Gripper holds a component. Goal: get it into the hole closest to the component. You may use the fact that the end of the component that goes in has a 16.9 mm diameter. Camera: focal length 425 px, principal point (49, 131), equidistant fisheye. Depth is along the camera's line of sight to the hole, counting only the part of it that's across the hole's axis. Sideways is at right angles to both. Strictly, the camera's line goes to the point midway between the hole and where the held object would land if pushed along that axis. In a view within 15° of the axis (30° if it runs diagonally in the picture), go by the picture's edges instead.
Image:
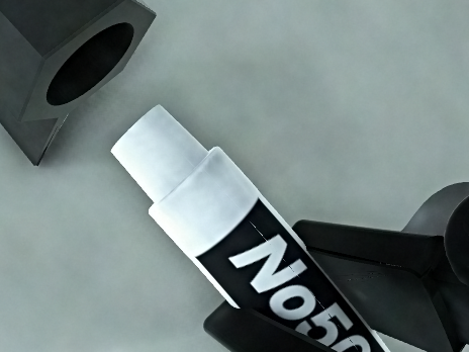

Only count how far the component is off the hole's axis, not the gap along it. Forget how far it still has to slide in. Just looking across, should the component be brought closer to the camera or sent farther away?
farther away
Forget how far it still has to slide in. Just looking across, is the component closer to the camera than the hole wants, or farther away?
closer
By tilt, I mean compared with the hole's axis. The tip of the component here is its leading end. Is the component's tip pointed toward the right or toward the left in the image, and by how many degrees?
Toward the left, 1.8°
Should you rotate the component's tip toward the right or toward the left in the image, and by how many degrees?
Toward the right, 1.8°
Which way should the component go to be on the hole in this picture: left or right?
right
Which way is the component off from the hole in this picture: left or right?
left
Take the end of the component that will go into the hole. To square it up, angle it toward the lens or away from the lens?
Away from the lens
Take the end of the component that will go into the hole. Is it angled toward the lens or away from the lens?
Toward the lens
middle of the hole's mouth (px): (91, 65)
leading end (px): (135, 128)
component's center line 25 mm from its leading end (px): (230, 231)
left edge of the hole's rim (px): (50, 104)
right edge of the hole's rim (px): (133, 27)
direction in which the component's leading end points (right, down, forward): [-0.65, -0.72, 0.24]
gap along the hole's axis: 0.0149 m
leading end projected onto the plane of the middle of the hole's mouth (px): (82, 69)
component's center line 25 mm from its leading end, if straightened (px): (228, 235)
